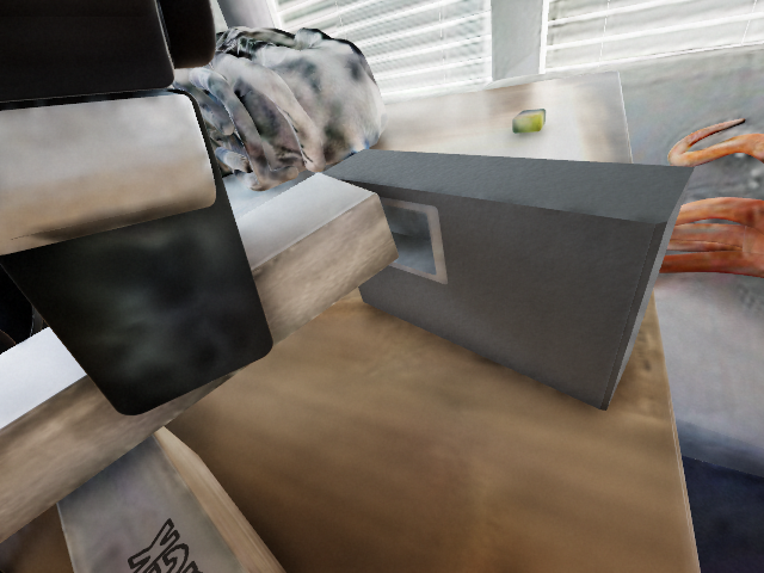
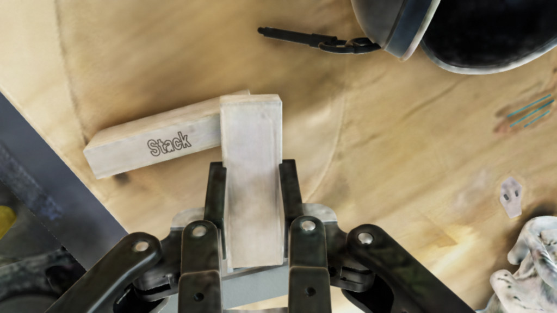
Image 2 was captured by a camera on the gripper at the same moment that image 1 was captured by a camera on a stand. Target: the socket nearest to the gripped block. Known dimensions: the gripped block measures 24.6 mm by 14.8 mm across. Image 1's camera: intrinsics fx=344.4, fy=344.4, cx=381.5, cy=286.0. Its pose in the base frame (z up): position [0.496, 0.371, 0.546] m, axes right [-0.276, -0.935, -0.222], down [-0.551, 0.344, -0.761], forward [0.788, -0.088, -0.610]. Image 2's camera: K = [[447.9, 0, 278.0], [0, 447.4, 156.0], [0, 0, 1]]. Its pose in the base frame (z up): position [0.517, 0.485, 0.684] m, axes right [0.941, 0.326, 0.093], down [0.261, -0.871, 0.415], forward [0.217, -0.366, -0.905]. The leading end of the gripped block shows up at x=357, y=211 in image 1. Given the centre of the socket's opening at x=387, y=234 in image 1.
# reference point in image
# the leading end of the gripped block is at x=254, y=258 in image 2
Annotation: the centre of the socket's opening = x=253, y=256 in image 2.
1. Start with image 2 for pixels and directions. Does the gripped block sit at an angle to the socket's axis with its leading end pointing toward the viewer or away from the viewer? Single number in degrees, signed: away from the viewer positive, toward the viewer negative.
-3
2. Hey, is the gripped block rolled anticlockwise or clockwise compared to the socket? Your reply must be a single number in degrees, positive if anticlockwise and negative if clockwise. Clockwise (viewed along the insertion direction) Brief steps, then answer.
Across its leading end, its midline runs from x=227, y=259 to x=280, y=256
Matched to the socket, that would run from x=227, y=259 to x=281, y=256
So it's rolled about 2° anticlockwise
So: +2
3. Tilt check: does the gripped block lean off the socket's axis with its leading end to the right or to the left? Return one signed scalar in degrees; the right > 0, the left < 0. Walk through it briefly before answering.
Leading end at x=254, y=258
50 mm back along its center line: x=251, y=156
If it were straight, that would be at x=225, y=164
The difference has a component of 27.4 px to the right
At about 2.39 px/mm, that's 27.4 / 2.39 = 11.5 mm
Its back end leans asin(11.5 / 50) = 13° that way, so its leading end points to the left
So: -13
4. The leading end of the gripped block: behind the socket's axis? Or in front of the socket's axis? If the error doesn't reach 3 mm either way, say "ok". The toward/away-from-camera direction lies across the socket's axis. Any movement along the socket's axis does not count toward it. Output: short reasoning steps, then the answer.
Image 2: leading end at x=254, y=258, socket at x=253, y=256
Image 1: leading end at x=357, y=211, socket at x=387, y=234
Let g be the gap along the axis, d the offset away from image 2's camera, and s the offset to the right in image 2
s ≈ 0.4 mm
In image 2 it looks -0.9 mm out along the axis: 0.8 g + 0.59 d = -0.9
In image 1 it looks -7.7 mm across the axis (down is positive): 0.87 d - 0.49 s = -7.7
Solving: g = 5.2 mm, d = -8.6 mm
So: In front
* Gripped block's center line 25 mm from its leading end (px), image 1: x=255, y=277
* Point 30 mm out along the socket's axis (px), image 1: x=286, y=314
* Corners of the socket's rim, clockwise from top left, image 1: x=341, y=196, x=426, y=212, x=436, y=276, x=358, y=250
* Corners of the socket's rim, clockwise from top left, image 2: x=227, y=252, x=277, y=240, x=280, y=260, x=227, y=273
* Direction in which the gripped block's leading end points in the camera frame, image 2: [0.01, 0.94, 0.34]
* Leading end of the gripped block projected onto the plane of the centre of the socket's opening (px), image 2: x=257, y=266
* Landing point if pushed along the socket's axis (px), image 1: x=373, y=200
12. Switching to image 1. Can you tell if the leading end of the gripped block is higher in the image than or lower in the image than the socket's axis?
Higher
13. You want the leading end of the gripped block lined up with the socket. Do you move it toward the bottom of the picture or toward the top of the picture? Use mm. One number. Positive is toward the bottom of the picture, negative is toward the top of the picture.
+7.9
